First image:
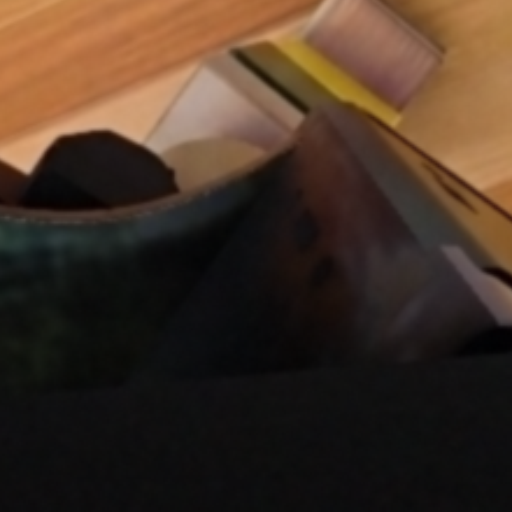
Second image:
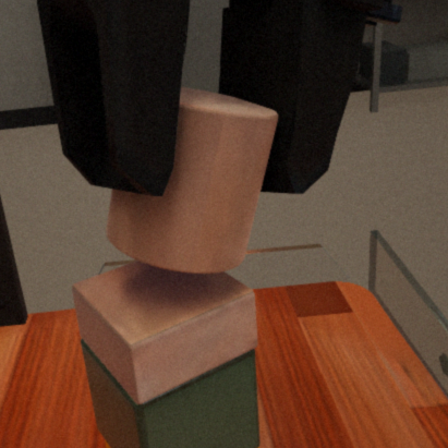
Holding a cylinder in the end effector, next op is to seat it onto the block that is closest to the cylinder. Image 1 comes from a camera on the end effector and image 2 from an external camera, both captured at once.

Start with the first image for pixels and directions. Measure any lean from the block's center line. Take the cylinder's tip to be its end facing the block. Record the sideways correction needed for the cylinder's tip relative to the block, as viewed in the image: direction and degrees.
Right, 10°
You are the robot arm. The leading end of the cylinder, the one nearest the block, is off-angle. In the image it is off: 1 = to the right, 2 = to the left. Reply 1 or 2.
2
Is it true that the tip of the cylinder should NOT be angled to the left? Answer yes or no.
yes
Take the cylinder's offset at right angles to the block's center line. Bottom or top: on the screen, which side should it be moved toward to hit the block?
top
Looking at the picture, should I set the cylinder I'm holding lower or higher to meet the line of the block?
higher
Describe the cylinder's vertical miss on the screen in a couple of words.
Too far down
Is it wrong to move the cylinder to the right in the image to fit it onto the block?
Yes
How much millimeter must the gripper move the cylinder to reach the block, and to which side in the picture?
1.4 mm to the left
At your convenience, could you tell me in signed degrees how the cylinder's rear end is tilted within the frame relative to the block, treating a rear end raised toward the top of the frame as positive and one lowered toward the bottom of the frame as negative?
-13°
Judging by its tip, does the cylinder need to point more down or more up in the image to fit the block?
down
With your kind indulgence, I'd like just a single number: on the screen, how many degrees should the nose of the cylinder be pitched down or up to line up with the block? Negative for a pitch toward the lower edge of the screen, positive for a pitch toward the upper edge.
-13°
